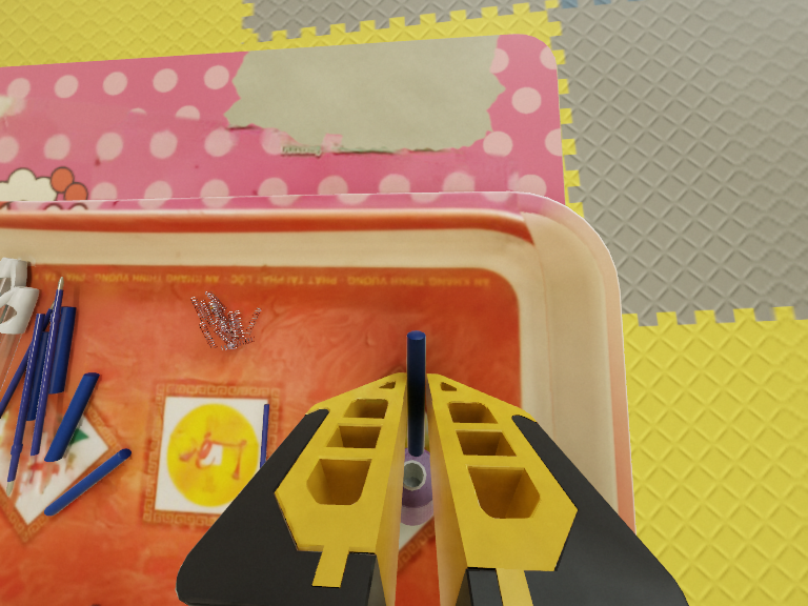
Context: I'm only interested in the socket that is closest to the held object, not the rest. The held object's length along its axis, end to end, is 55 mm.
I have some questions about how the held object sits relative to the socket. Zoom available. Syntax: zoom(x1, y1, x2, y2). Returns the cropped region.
zoom(340, 370, 480, 510)
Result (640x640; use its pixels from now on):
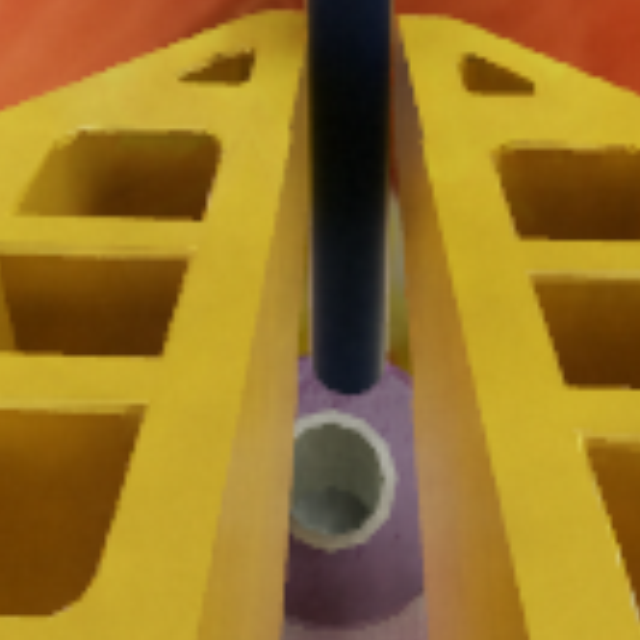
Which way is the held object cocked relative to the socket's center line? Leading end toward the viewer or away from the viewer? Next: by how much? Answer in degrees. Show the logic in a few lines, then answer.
Leading end at x=348, y=363
30 mm back along its center line: x=349, y=102
If it were straight, that would be at x=351, y=127
The difference has a component of 25.3 px away from the viewer
At about 9.58 px/mm, that's 25.3 / 9.58 = 2.6 mm
Its tail end leans asin(2.6 / 30) = 5° that way, so its leading end points toward the viewer
=> 5° toward
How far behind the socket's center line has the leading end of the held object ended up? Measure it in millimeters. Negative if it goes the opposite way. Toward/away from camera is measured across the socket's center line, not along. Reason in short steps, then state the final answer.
Leading end at x=348, y=363, socket at x=331, y=477
Gap along the axis ≈ 13.3 mm
Pushed straight in, it lands at x=347, y=450
Its miss has a component of 27.5 px away from the viewer
Scale that way ≈ 11.05 px/mm
Offset = 27.5 / 11.05 = 2.5 mm
=> 2.5
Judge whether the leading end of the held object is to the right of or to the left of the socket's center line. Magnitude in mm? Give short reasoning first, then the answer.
Leading end at x=348, y=363, socket at x=331, y=477
Gap along the axis ≈ 13.3 mm
Pushed straight in, it lands at x=347, y=450
Its miss has a component of 15.8 px to the right
Scale that way ≈ 10.37 px/mm
Offset = 15.8 / 10.37 = 1.5 mm
=> 1.5 mm right
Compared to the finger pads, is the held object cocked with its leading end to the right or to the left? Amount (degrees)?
0°
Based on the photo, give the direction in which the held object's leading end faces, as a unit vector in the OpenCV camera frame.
[0.02, 0.94, 0.35]
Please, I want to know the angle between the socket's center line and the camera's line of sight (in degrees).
29
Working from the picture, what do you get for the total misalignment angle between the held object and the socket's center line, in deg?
5
